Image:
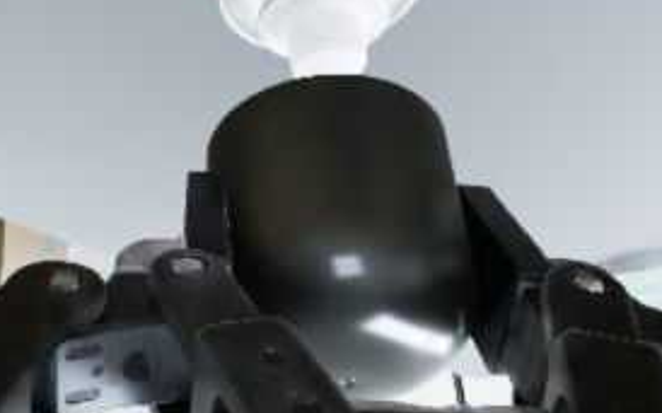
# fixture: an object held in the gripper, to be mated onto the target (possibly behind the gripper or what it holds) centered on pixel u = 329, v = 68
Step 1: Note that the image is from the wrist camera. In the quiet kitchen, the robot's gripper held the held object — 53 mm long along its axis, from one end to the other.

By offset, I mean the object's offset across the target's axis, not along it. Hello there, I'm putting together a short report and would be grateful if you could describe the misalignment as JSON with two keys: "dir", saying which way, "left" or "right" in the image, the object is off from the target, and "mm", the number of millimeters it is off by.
{"dir": "left", "mm": 3.6}
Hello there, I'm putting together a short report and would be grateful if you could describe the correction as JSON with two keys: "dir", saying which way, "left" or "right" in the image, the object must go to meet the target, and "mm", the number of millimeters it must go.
{"dir": "right", "mm": 3.6}
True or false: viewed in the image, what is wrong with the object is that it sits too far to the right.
False
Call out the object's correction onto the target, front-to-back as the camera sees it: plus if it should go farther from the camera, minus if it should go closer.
+3.1 mm
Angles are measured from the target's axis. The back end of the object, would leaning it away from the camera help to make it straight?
Yes
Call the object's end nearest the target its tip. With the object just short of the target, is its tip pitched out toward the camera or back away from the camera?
Back away from the camera
